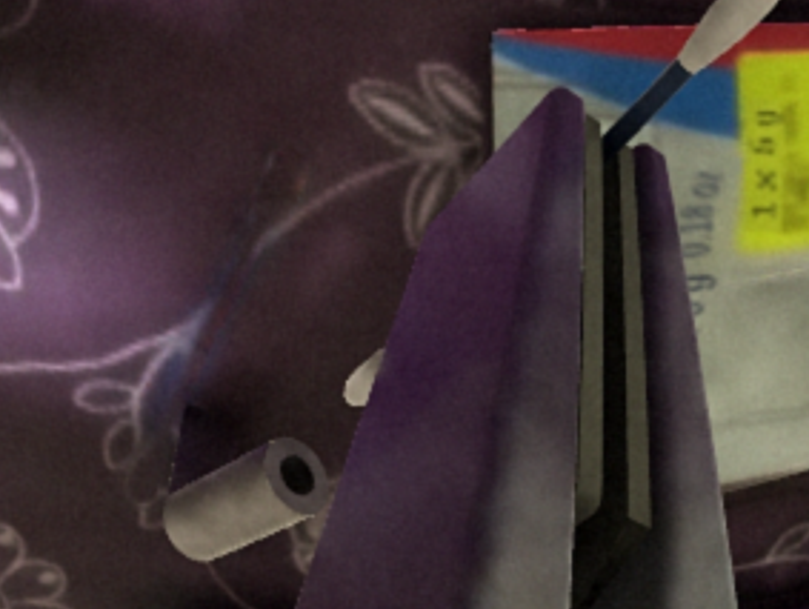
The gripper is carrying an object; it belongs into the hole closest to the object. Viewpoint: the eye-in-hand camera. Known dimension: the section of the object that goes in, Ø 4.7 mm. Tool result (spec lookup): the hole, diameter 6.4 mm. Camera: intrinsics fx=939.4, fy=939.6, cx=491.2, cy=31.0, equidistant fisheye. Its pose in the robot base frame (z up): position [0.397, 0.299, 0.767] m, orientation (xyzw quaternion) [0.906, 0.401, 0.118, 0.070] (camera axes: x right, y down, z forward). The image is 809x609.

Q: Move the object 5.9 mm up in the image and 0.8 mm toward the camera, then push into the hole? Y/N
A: No. That move goes the wrong way. Tilt the object's tail end 9 degrees down in the image and 11 degrees away from the camera, pivoting on its leading end. Shift the object 5.9 mm down in the image and 0.8 mm toward the camera. Then push it straight in.

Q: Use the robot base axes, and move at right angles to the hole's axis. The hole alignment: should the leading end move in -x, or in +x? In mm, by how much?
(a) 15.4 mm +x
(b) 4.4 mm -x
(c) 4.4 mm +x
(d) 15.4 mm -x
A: c

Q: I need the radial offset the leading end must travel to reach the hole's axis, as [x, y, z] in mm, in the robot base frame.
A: [4.4, -1.1, 3.7]

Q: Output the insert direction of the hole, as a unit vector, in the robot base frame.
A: [0.00, -0.96, -0.28]

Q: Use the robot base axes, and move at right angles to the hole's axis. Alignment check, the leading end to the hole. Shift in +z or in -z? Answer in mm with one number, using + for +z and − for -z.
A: 3.7

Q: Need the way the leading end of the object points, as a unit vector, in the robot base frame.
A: [0.23, -0.91, -0.33]

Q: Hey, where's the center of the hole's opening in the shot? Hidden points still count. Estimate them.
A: x=297, y=475

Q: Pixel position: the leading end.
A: x=350, y=399

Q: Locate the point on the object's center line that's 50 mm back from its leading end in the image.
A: x=588, y=166

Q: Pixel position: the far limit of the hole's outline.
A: x=310, y=468

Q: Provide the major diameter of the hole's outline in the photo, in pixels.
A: 44 px

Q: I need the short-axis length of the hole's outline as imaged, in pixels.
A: 29 px

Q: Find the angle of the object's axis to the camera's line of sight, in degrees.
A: 43 degrees

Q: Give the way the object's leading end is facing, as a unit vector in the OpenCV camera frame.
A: [-0.58, 0.70, 0.41]

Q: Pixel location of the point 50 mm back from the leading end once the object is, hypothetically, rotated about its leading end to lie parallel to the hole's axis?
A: x=660, y=210

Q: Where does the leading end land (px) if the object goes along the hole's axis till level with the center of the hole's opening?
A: x=280, y=438
